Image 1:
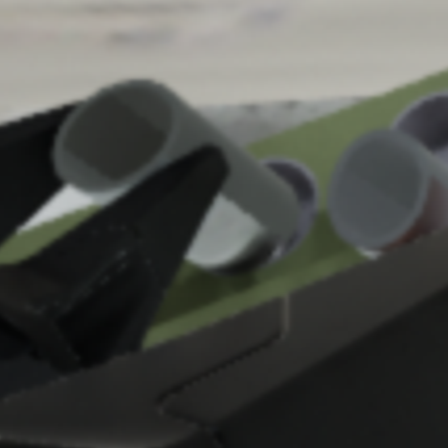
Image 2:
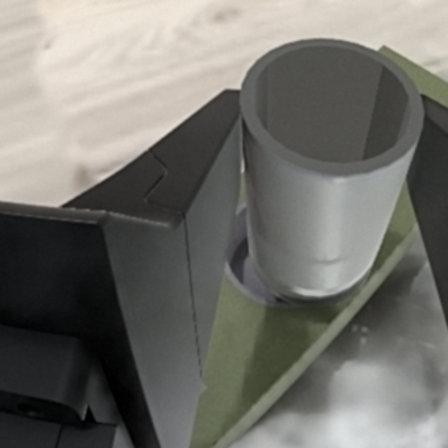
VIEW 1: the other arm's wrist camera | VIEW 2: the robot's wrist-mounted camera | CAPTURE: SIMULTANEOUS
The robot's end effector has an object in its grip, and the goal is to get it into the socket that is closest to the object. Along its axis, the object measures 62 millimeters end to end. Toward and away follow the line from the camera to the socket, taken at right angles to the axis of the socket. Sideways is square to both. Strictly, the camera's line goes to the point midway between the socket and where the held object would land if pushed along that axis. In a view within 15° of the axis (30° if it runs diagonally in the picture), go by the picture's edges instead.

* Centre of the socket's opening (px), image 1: (260, 212)
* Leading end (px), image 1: (245, 224)
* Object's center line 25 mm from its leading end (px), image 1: (199, 191)
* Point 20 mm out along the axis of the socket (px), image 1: (223, 188)
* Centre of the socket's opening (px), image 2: (284, 247)
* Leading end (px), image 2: (310, 251)
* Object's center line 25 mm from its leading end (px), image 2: (317, 205)
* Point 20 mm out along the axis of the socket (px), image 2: (285, 216)
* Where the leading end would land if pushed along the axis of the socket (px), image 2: (308, 265)
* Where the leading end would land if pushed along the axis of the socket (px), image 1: (264, 236)

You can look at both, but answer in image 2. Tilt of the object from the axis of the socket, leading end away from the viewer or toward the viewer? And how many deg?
2 deg toward

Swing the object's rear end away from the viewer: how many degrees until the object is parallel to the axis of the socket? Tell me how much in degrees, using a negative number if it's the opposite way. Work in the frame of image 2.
-2

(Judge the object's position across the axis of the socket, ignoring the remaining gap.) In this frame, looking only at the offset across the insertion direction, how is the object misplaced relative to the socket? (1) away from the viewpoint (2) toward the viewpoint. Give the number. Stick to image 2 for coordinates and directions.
2

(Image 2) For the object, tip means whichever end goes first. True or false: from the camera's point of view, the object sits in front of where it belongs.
True

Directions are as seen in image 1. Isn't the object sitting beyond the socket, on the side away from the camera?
No

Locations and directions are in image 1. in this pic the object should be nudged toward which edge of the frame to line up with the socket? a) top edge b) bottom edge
a

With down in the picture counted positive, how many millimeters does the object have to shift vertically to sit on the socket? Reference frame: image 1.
-5.3 mm
